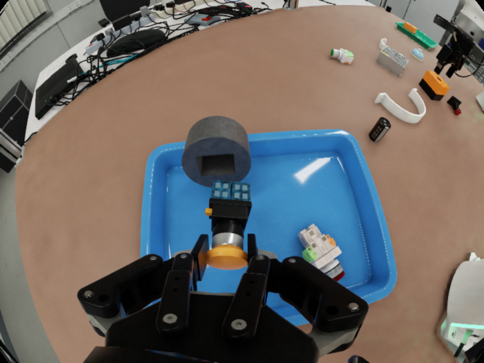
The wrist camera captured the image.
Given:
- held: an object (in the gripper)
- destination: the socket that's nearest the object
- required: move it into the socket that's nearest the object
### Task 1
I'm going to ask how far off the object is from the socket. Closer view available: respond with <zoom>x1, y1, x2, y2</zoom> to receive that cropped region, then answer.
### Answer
<zoom>110, 130, 300, 320</zoom>
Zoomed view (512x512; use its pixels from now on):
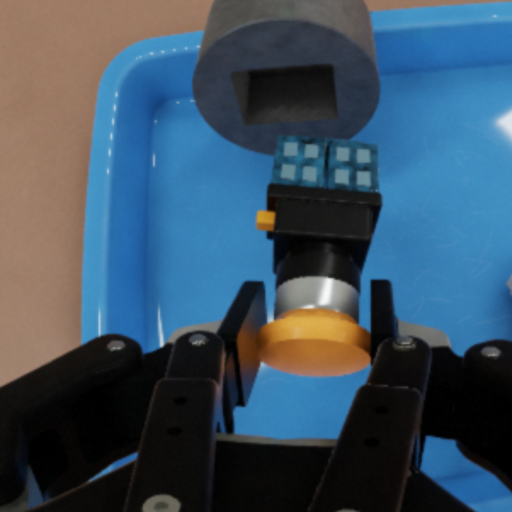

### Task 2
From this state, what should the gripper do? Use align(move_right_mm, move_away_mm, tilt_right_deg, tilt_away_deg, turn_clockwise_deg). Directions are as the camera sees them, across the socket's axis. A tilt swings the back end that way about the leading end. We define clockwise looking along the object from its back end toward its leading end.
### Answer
align(-15.3, 0.2, 4, 0, -10)

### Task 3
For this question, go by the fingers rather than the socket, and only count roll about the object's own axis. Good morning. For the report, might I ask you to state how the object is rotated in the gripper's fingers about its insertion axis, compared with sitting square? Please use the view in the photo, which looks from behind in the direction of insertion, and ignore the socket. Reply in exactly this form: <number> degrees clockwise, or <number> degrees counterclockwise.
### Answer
8.8 degrees clockwise

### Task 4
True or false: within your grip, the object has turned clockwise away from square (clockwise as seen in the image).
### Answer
True
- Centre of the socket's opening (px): [285, 96]
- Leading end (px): [325, 152]
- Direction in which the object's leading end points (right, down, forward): [0.01, -0.74, 0.67]
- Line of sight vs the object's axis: 49.2°
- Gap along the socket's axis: 29.9 mm
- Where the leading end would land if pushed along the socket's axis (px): [324, 96]
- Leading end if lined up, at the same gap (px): [283, 152]
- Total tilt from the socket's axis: 3.7°
